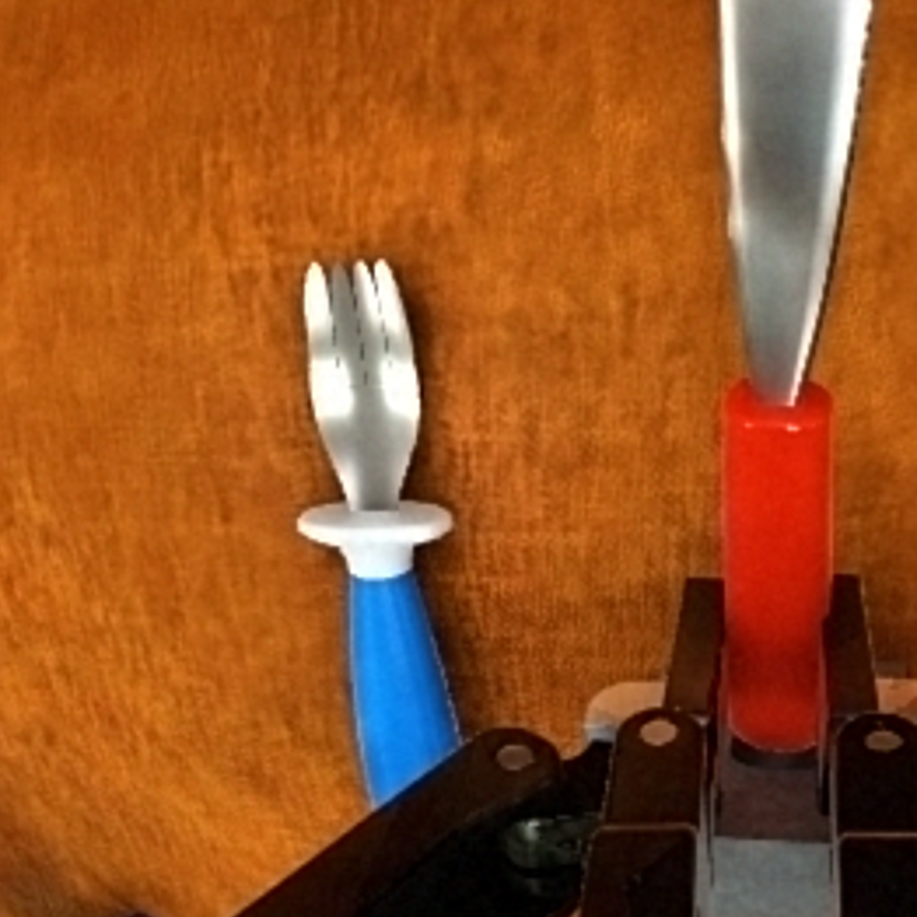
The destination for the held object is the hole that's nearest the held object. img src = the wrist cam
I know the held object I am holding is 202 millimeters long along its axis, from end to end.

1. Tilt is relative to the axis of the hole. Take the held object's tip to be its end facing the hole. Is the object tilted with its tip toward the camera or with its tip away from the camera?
It's tilted 19° with its tip away from the camera.
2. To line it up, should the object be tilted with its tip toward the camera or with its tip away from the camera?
Tilt it 19° with its tip toward the camera.
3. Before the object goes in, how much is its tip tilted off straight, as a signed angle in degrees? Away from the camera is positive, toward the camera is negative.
+19°
